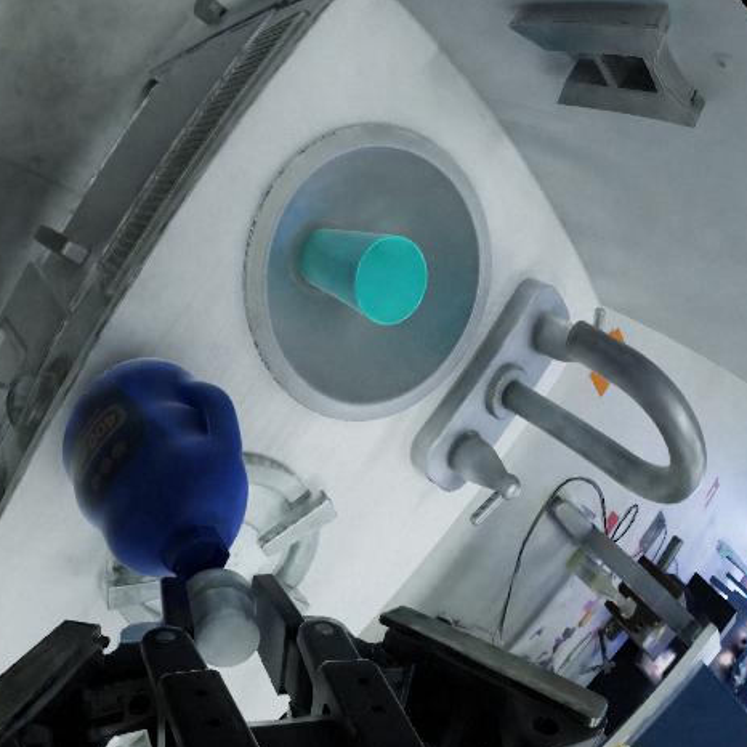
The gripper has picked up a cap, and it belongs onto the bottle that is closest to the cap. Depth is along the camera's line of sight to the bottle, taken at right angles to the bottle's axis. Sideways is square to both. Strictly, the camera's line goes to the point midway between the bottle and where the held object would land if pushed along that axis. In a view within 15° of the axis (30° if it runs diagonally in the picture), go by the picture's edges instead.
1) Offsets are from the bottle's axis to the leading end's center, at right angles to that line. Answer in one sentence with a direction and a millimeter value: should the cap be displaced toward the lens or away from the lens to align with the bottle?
It should be displaced 12 mm toward the lens.
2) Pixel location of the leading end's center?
x=215, y=601
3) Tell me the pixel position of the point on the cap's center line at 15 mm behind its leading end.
x=223, y=626
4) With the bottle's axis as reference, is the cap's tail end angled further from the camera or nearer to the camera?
nearer
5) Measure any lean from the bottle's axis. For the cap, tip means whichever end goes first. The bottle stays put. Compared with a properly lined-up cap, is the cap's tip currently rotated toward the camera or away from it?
The tip is rotated 18° away from the camera.
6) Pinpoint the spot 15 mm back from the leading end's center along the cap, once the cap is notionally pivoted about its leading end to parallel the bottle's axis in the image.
x=233, y=634
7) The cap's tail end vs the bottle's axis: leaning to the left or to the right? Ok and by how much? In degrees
5 degrees left
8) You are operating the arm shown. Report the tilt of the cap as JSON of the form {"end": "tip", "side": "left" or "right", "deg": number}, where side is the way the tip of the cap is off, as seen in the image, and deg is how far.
{"end": "tip", "side": "right", "deg": 5}
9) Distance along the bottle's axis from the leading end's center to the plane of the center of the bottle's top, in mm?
7 mm
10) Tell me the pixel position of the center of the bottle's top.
x=201, y=562
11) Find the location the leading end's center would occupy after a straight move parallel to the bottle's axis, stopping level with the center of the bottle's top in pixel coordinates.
x=207, y=587
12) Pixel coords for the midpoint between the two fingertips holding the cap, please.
x=217, y=604
